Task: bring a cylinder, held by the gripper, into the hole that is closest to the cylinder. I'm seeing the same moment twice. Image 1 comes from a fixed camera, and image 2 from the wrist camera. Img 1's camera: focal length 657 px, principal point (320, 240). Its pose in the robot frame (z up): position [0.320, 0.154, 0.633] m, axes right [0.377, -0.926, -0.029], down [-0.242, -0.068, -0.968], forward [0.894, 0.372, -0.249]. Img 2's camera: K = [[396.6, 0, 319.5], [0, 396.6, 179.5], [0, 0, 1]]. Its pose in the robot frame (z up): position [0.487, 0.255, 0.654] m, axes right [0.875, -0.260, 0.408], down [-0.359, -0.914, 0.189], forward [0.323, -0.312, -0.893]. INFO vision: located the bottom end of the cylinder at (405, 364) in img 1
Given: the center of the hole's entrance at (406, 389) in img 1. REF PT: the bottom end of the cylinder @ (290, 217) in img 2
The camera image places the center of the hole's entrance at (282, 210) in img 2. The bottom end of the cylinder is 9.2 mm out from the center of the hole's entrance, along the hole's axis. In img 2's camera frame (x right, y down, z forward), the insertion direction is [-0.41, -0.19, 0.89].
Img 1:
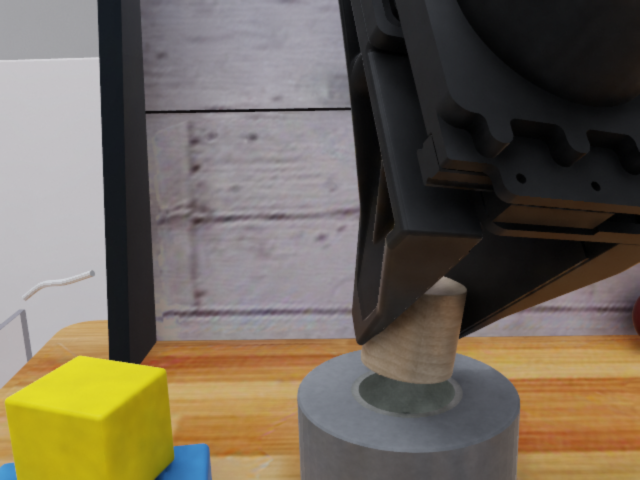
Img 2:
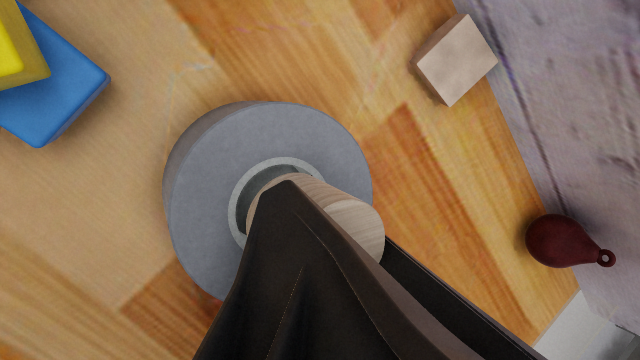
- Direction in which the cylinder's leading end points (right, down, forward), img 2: [-0.53, -0.26, 0.81]
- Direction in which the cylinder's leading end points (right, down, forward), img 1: [-0.13, 0.97, 0.19]
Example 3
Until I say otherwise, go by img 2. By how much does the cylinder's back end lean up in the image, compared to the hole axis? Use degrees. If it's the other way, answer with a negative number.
-5
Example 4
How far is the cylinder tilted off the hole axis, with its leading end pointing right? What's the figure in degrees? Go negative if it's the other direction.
-8
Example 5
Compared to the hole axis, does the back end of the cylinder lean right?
Yes
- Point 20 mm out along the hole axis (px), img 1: (406, 334)
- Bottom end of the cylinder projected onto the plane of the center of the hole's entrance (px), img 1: (405, 390)
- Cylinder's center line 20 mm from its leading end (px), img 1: (415, 307)
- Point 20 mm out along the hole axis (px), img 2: (303, 227)
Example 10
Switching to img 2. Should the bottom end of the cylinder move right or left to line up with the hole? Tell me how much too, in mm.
Right, 0.4 mm
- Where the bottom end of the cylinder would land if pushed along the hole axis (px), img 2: (280, 210)
